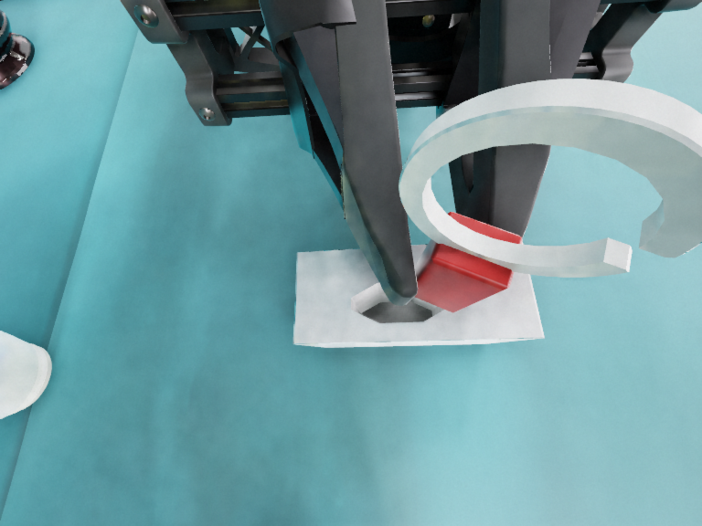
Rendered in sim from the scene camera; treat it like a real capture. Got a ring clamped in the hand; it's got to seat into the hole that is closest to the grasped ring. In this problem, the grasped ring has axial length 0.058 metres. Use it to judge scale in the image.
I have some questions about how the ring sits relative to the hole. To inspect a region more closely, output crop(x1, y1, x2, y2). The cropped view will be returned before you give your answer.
crop(240, 50, 600, 410)
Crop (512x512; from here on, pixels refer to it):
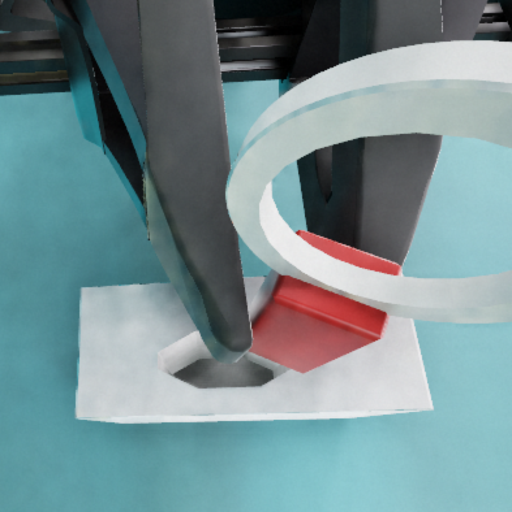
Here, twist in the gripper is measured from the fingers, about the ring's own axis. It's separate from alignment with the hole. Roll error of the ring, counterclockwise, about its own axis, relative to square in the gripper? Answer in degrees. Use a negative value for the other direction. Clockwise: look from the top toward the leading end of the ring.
-26
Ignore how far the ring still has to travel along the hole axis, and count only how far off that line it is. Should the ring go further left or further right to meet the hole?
left
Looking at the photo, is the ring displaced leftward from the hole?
No
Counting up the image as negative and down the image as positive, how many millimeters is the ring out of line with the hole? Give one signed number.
-2.8 mm
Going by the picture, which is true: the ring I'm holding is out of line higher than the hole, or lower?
higher
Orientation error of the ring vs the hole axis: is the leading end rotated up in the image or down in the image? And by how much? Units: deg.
0 degrees
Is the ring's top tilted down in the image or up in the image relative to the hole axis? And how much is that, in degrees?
0 degrees
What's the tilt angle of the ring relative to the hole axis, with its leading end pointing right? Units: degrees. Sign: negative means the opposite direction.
-5
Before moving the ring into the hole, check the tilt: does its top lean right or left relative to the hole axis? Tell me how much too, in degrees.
right, 5 degrees
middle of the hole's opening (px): (227, 357)
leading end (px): (279, 335)
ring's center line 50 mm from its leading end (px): (462, 168)
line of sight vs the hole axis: 10 degrees
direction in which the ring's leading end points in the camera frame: [0.03, 0.31, 0.95]
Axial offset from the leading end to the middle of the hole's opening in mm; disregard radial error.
Unclear when looking along the axis: probably 6 to 17 mm. A side view would help.
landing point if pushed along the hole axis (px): (273, 343)
